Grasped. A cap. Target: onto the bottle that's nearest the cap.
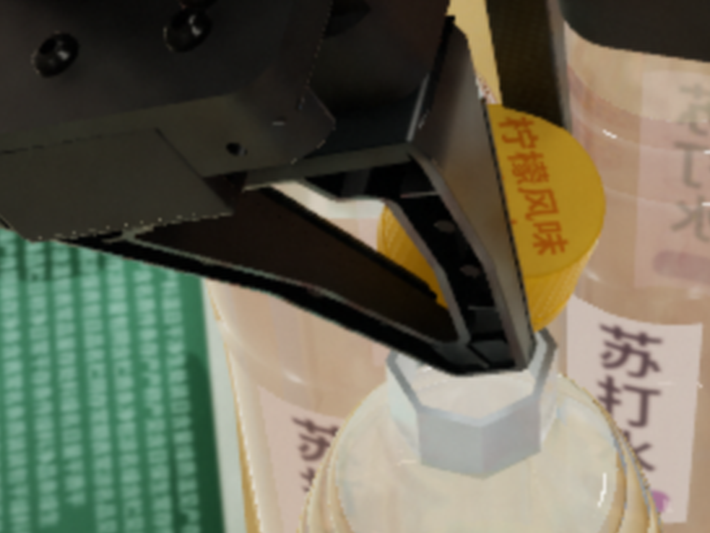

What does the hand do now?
Tilt the cap's back end 15.3 deg left and 4.6 deg farther from the camera, pivoting on its lower end. Move the cap 2 mm left and 15 mm closer to the camera. Then guide it straight on.

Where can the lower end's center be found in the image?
(477, 251)

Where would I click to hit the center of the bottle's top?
(471, 353)

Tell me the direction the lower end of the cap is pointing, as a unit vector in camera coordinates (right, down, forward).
[-0.30, 0.45, 0.84]

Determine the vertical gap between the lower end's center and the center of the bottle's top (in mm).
5

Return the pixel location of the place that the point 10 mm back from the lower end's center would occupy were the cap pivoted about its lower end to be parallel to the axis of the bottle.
(475, 213)

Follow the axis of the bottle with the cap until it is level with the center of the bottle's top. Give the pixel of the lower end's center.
(478, 271)
